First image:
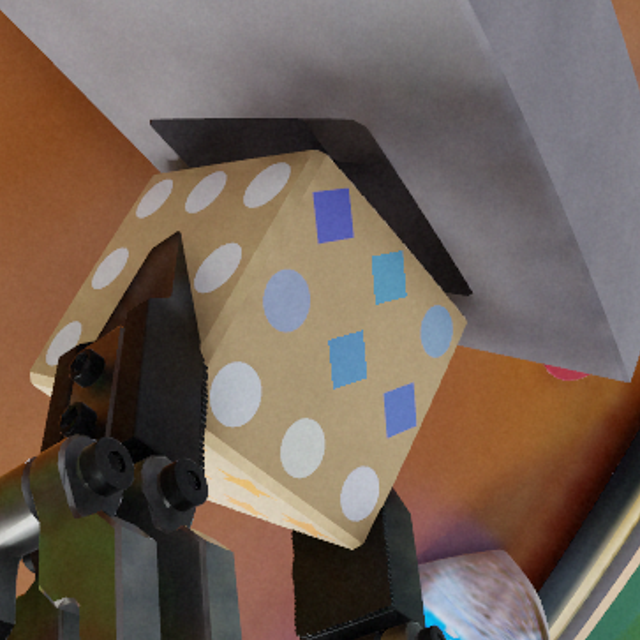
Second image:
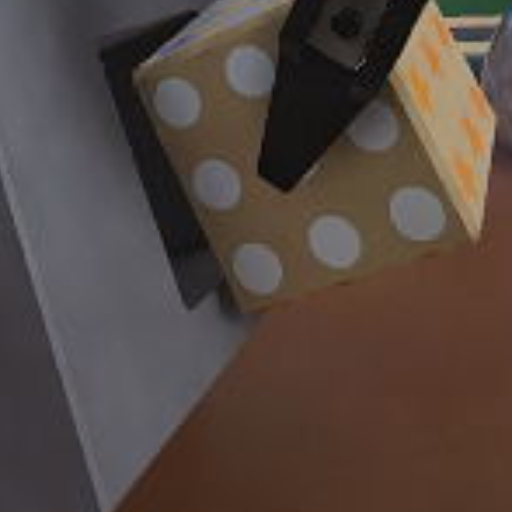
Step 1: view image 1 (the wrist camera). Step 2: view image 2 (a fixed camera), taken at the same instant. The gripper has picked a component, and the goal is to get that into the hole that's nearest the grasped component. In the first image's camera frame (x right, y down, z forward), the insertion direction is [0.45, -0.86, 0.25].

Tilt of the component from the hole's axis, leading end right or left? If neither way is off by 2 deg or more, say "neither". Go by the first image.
neither
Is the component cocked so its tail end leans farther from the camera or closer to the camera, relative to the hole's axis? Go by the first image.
closer
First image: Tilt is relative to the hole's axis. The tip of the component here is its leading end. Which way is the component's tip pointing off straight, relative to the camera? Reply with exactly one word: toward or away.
away
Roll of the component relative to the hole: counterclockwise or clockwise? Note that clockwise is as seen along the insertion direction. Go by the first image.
counterclockwise
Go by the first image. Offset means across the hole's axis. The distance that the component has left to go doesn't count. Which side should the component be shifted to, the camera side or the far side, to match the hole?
The camera side, 8.6 mm.
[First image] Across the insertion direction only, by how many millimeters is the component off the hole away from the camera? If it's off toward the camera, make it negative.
+8.6 mm
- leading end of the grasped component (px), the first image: (309, 240)
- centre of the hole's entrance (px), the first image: (311, 206)
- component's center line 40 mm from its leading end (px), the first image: (218, 406)
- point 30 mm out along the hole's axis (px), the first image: (243, 335)
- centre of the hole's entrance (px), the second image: (193, 137)
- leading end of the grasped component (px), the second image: (225, 141)
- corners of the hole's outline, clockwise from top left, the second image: (92, 39), (197, 8), (277, 221), (187, 316)
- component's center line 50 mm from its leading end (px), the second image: (418, 62)
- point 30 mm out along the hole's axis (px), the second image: (310, 92)
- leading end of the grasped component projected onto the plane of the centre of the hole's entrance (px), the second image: (213, 145)
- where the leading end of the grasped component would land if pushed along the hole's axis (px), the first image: (316, 228)
